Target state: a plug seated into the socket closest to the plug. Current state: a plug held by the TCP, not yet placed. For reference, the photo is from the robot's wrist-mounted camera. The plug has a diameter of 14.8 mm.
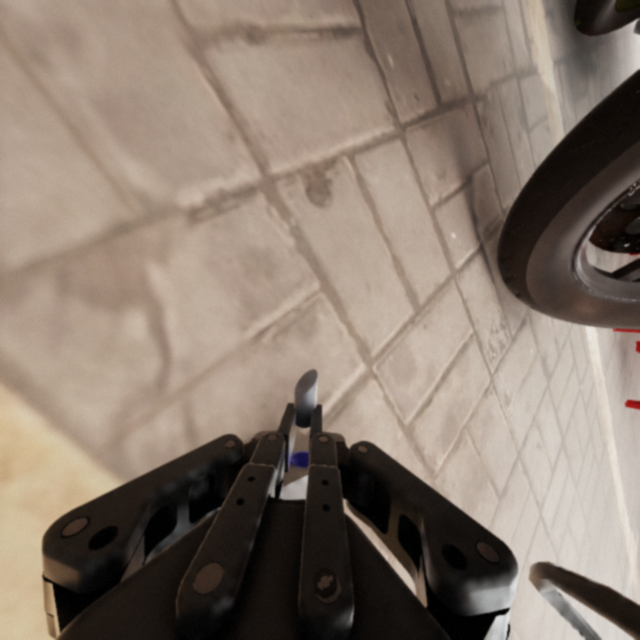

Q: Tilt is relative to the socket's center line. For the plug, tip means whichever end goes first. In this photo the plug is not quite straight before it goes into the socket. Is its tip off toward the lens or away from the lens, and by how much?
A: Away from the lens, 10°
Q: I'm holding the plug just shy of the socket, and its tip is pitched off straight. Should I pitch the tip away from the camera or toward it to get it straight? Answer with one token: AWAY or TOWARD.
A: TOWARD
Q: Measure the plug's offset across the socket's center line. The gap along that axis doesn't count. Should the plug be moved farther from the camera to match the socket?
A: No
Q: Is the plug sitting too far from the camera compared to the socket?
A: Yes
